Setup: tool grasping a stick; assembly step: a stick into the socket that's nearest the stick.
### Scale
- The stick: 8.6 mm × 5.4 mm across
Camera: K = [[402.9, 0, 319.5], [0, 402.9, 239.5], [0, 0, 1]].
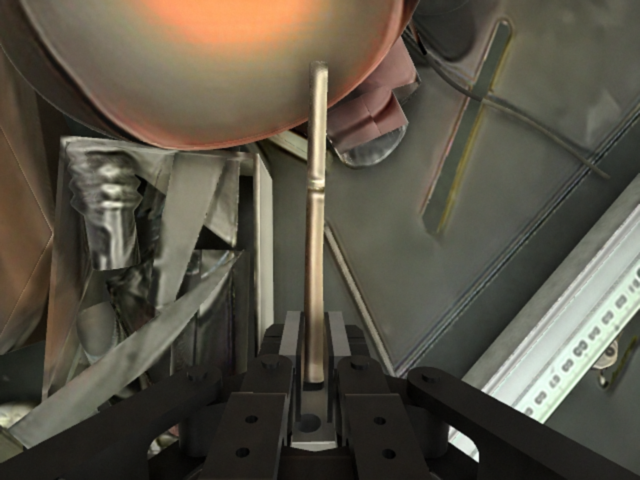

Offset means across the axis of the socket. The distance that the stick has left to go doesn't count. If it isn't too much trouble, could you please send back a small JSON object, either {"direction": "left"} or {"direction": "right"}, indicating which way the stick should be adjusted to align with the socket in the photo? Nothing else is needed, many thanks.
{"direction": "left"}
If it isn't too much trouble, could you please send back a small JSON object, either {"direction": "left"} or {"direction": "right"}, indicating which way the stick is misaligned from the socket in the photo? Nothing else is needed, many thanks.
{"direction": "right"}
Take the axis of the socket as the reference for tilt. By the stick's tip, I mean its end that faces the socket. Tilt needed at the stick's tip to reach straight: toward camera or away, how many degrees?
Away, 2°
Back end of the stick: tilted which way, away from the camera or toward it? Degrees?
Away from the camera, 2°
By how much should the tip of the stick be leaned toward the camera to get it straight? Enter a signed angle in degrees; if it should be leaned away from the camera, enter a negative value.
-2°
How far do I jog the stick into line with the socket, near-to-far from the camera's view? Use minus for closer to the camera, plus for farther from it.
-1.9 mm
